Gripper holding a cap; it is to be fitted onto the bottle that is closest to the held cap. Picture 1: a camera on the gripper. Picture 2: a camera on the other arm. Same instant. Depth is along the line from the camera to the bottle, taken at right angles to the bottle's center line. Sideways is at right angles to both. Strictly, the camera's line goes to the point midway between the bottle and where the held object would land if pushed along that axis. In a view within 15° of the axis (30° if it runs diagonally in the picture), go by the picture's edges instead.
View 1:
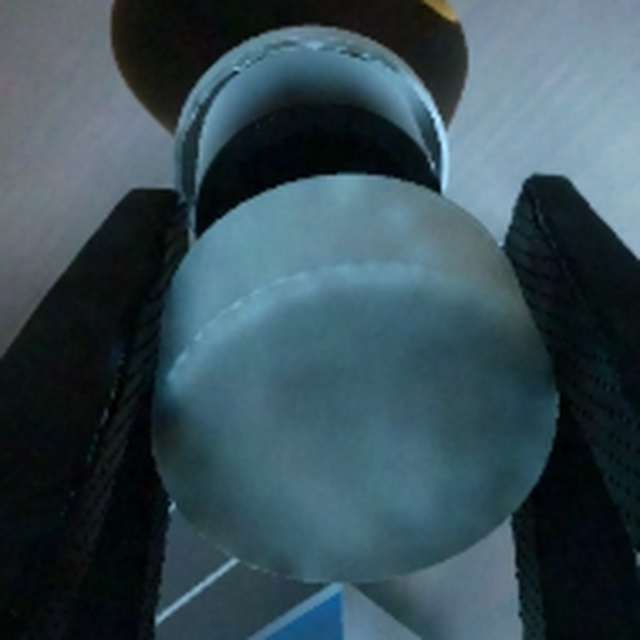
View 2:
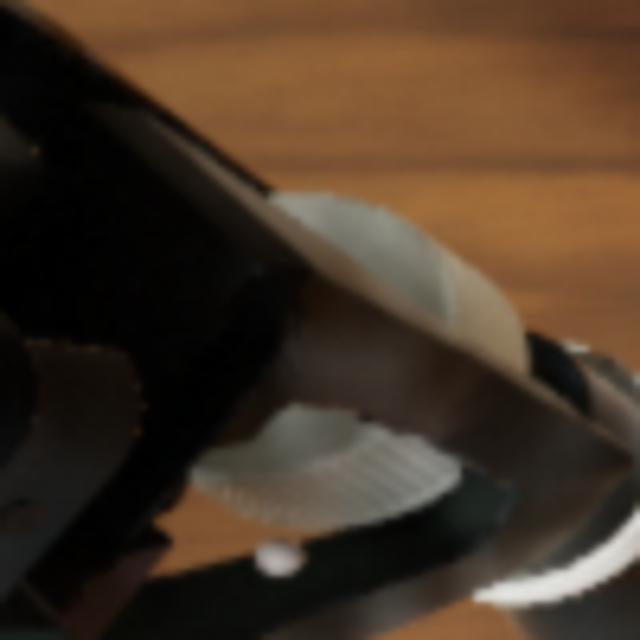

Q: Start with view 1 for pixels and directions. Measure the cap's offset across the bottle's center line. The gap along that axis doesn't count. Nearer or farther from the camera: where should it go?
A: nearer
